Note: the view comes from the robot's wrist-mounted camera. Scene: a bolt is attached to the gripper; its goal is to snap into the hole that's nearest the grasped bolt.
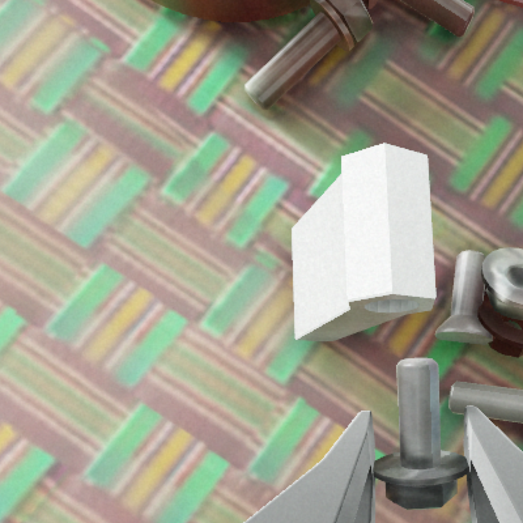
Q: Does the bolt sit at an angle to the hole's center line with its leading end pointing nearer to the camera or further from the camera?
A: Nearer
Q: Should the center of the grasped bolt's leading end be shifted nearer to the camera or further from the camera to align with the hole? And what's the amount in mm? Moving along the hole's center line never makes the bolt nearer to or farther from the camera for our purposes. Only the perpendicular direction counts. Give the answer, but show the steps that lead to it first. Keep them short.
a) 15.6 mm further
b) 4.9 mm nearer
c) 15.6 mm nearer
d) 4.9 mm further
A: Leading end at (417, 359), hole at (391, 306)
Gap along the axis ≈ 15.0 mm
Pushed straight in, it lands at (413, 300)
Its miss has a component of 4.7 px nearer to the camera
Scale that way ≈ 0.95 px/mm
Offset = 4.7 / 0.95 = 4.9 mm
So: d
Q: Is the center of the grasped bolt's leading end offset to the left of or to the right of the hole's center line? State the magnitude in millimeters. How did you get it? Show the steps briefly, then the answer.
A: Leading end at (417, 359), hole at (391, 306)
Gap along the axis ≈ 15.0 mm
Pushed straight in, it lands at (413, 300)
Its miss has a component of 22.3 px to the right
Scale that way ≈ 3.94 px/mm
Offset = 22.3 / 3.94 = 5.7 mm
So: 5.7 mm right
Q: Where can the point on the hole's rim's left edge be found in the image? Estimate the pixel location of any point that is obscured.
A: (363, 307)
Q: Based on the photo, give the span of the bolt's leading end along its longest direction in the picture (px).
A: 41
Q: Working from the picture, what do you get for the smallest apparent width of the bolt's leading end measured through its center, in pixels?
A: 5
